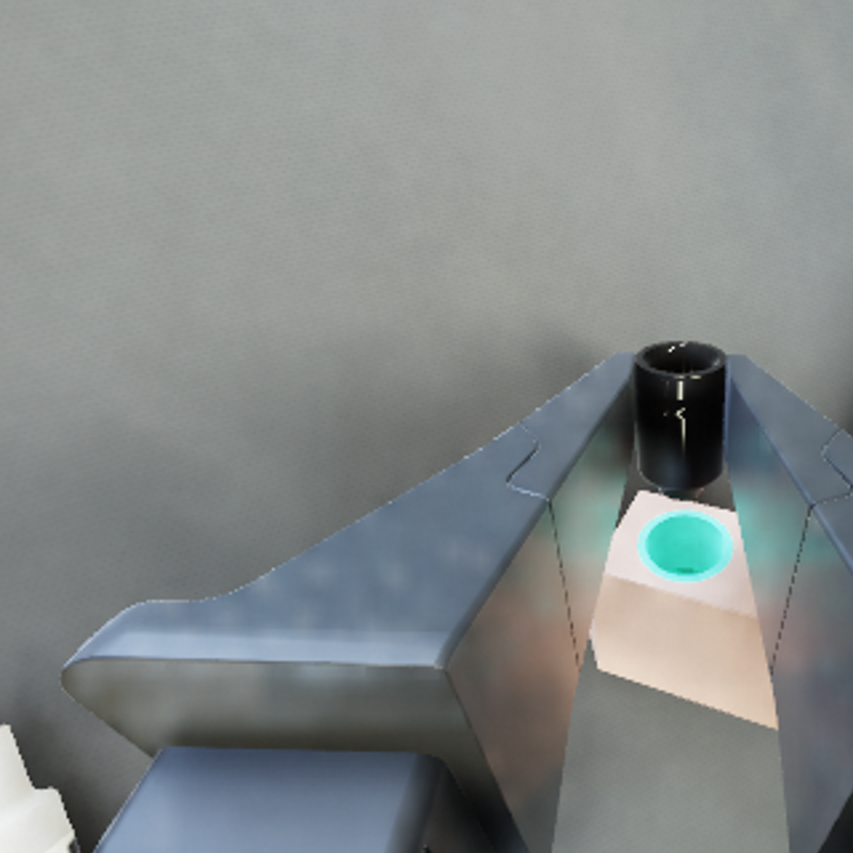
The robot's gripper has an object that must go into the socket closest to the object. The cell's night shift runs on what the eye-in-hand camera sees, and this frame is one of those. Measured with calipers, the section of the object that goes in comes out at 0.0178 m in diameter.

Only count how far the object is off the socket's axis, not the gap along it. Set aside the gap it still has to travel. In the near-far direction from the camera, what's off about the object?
It's too near the camera.
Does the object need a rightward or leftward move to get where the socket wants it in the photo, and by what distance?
Rightward, 1.1 mm
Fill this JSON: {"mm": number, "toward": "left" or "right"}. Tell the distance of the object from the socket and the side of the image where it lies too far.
{"mm": 1.1, "toward": "left"}
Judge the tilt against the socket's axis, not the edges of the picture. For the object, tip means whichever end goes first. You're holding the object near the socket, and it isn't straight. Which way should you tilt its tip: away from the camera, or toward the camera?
away
